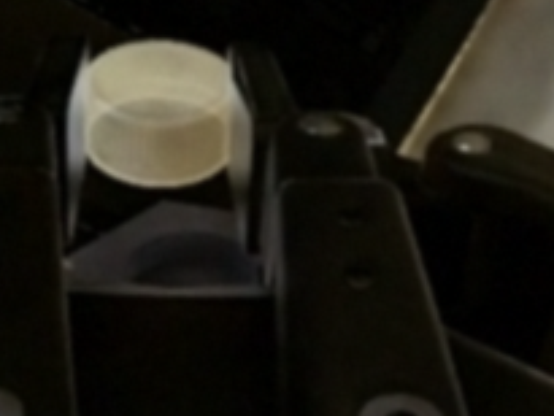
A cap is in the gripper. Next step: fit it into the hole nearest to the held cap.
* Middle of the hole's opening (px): (189, 277)
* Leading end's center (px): (159, 138)
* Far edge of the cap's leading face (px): (157, 96)
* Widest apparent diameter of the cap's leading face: 152 px
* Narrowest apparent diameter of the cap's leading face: 91 px
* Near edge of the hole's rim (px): (193, 330)
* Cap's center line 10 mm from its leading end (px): (160, 91)
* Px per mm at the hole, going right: 5.1
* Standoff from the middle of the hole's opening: 34.9 mm
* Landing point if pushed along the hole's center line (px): (170, 276)
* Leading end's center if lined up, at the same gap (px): (180, 139)
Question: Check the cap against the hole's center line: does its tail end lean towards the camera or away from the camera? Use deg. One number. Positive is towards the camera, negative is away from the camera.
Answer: +1.4
